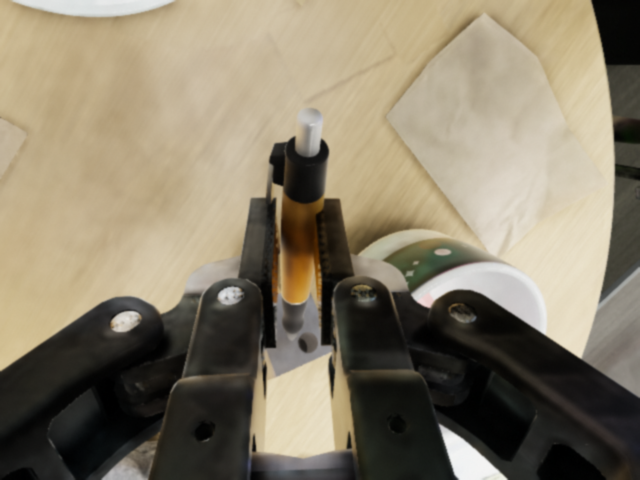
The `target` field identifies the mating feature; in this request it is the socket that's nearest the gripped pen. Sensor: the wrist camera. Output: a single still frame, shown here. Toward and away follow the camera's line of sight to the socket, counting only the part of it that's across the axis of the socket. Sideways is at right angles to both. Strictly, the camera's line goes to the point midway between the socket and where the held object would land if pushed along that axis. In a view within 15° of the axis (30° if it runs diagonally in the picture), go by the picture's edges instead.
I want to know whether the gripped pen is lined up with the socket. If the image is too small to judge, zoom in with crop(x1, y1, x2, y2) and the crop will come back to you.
crop(240, 280, 340, 380)
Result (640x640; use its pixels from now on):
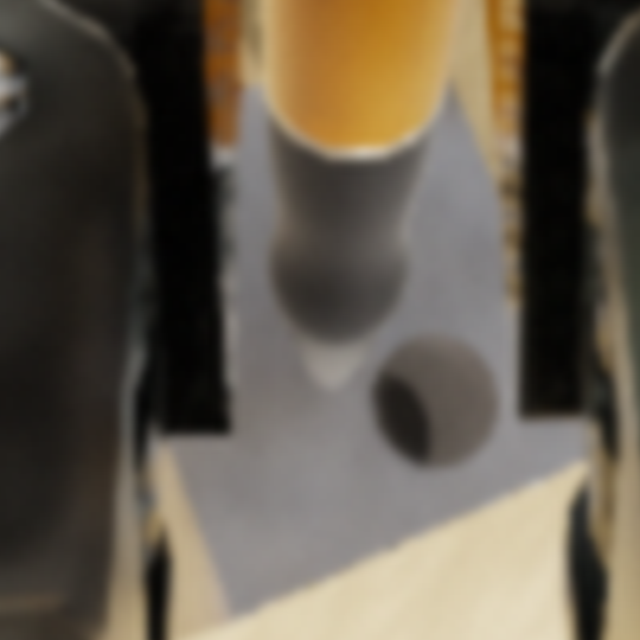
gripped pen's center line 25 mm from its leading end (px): [341, 247]
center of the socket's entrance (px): [436, 400]

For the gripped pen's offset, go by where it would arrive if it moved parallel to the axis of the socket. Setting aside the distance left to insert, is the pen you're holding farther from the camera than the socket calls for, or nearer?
Nearer

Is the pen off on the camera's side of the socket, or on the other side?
the camera's side

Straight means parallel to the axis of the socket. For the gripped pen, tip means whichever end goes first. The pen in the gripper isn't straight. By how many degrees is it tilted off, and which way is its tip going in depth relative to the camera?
8°, tip away from the camera

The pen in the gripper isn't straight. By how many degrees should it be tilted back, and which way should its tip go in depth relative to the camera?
8°, tip toward the camera
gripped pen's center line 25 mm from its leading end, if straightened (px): [430, 311]
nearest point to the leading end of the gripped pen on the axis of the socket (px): [452, 392]
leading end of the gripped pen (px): [330, 371]

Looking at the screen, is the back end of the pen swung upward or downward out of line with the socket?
upward

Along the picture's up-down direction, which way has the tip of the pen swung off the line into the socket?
Downward
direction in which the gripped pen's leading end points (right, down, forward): [-0.08, 0.54, 0.84]
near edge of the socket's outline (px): [380, 431]
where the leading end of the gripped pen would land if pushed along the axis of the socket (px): [316, 379]
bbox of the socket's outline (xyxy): [373, 334, 498, 468]
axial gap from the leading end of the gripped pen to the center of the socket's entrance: 4.1 mm
